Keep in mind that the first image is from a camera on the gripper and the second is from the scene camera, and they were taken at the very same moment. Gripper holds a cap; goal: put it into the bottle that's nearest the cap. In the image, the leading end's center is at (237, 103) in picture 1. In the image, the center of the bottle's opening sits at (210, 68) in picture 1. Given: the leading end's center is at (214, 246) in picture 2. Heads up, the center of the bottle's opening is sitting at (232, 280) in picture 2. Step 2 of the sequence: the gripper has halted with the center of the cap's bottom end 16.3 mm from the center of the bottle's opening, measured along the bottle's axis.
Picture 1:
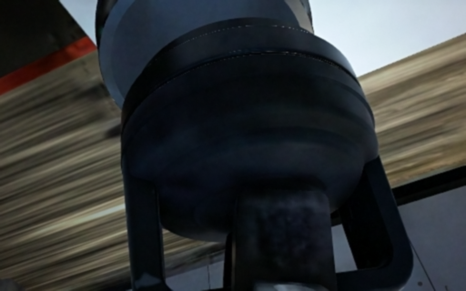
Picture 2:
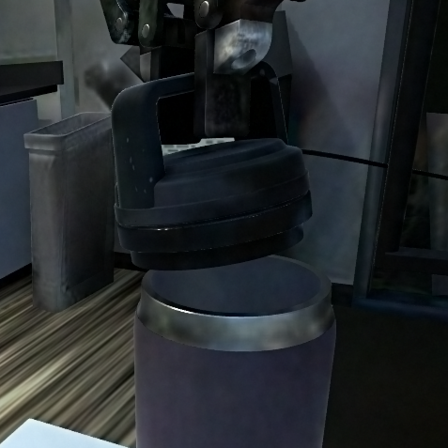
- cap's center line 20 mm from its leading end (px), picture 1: (247, 150)
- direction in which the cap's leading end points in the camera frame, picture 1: [-0.15, -0.81, 0.57]
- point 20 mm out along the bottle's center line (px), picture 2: (234, 235)
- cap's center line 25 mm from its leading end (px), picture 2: (206, 187)
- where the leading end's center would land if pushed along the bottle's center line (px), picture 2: (213, 282)
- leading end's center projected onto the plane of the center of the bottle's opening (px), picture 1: (232, 76)
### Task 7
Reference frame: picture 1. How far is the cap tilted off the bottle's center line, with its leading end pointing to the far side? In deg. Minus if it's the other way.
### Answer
-10
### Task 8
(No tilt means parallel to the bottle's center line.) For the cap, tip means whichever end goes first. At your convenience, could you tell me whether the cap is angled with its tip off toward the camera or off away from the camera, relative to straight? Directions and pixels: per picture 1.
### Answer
Toward
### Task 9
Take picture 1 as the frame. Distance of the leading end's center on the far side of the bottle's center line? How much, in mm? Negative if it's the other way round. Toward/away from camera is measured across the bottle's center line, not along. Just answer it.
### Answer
4.7
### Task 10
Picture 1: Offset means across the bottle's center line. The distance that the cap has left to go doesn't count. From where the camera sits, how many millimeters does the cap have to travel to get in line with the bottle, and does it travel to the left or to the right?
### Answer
7.4 mm, to the left
